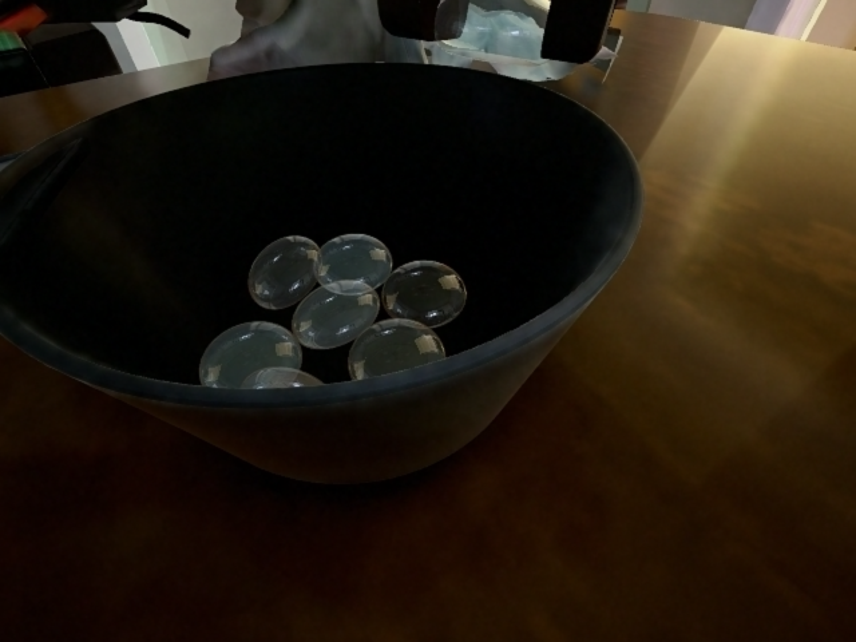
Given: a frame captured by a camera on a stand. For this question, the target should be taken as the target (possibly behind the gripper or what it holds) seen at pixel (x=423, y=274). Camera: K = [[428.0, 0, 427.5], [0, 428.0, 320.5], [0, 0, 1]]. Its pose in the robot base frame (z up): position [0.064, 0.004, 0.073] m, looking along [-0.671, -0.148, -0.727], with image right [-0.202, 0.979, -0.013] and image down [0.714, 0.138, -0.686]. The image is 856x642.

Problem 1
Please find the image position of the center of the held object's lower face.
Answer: (492, 57)

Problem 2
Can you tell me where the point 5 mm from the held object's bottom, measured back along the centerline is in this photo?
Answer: (499, 16)

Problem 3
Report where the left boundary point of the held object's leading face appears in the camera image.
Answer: (432, 49)

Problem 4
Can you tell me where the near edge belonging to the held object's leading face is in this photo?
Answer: (498, 64)

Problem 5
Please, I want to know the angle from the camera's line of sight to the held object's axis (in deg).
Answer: 86

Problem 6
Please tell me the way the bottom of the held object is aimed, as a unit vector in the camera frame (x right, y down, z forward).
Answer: [-0.11, 0.79, 0.60]

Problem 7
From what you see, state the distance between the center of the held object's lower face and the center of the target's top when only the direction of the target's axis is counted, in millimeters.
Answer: 41.0

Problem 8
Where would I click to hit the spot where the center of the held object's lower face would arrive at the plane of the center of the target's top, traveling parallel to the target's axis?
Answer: (474, 271)

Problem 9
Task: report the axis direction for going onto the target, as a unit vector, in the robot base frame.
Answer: [0.00, 0.00, -1.00]

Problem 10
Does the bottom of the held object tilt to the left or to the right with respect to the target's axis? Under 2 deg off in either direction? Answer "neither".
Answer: Left

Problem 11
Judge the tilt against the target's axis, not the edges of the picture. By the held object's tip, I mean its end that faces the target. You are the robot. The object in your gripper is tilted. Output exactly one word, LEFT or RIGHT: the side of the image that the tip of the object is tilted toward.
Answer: LEFT

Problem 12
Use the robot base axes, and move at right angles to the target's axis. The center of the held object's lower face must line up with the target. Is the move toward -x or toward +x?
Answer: +x

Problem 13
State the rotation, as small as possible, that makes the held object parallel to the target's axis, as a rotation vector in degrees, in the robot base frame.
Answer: [5, 11, 0]

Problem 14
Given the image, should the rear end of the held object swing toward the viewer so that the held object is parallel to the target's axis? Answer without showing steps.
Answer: Yes

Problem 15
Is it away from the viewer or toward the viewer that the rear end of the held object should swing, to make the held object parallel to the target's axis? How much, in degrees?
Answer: 10 deg toward

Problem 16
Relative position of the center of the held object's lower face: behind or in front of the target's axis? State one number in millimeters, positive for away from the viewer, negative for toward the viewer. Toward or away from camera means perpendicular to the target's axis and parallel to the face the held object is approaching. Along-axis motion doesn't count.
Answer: +1.4

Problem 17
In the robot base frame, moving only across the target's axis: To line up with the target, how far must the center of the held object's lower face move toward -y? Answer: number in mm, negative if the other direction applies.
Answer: +10.7
